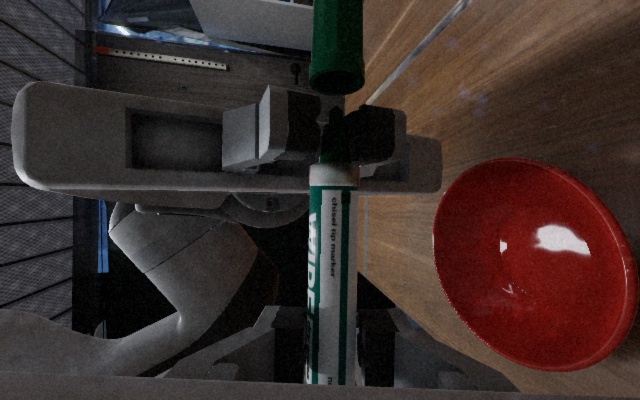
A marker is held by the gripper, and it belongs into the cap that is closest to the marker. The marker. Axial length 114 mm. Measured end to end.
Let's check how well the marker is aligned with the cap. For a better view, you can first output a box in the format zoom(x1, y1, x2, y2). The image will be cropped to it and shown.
zoom(260, 20, 420, 180)
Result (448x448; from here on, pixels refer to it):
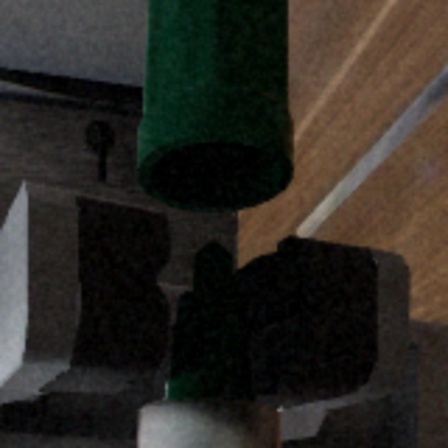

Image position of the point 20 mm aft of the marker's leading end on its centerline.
(209, 407)

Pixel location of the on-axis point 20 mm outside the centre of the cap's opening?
(212, 352)

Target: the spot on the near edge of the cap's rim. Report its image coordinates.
(215, 141)

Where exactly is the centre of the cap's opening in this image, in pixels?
(214, 177)

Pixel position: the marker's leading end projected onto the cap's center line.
(214, 227)

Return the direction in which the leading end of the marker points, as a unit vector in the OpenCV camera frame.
[0.02, -1.00, -0.02]

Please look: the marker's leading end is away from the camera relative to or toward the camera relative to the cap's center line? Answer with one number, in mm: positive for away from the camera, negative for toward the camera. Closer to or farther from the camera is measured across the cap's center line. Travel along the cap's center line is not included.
3

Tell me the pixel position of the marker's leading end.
(213, 238)

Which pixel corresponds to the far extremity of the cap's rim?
(214, 207)

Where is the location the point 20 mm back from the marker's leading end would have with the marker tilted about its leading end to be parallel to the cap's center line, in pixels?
(211, 407)

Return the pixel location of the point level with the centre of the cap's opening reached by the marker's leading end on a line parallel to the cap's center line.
(213, 191)

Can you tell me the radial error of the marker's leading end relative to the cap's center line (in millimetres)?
3 mm
